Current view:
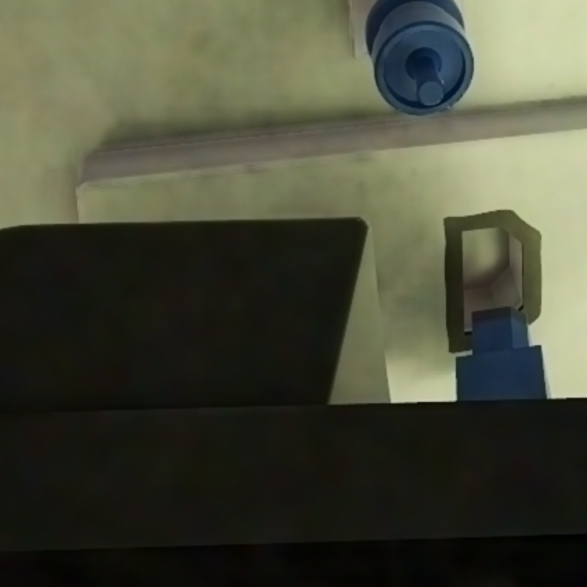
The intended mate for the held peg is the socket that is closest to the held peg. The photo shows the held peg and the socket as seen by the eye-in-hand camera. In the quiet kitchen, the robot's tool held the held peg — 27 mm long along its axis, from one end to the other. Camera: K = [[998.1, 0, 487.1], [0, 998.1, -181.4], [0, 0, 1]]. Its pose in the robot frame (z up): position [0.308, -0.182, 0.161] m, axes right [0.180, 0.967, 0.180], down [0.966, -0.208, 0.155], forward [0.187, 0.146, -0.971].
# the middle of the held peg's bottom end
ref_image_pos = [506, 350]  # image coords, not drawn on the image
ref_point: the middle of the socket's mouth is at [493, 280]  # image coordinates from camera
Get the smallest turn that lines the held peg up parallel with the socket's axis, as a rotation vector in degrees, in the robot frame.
[-10, -6, 0]

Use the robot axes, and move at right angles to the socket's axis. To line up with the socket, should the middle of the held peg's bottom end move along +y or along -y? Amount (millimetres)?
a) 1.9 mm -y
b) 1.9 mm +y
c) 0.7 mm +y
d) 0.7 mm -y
c

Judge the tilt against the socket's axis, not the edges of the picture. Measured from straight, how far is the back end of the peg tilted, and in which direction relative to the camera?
5°, away from the camera

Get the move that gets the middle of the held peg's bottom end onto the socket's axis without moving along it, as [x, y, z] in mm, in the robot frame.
[-5.6, 0.7, 0.0]

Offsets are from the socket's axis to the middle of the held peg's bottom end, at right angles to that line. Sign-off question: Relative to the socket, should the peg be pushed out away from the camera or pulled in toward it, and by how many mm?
In toward the camera, 5.5 mm

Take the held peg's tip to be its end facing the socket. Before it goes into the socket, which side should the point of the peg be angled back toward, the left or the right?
It should be angled back toward the left.

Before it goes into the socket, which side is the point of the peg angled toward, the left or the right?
It's angled toward the right.
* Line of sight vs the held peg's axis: 45°
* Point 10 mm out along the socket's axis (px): [505, 320]
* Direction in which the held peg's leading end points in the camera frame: [-0.03, -0.29, 0.96]
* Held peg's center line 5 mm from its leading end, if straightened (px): [513, 373]
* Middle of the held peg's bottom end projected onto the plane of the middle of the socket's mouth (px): [495, 312]
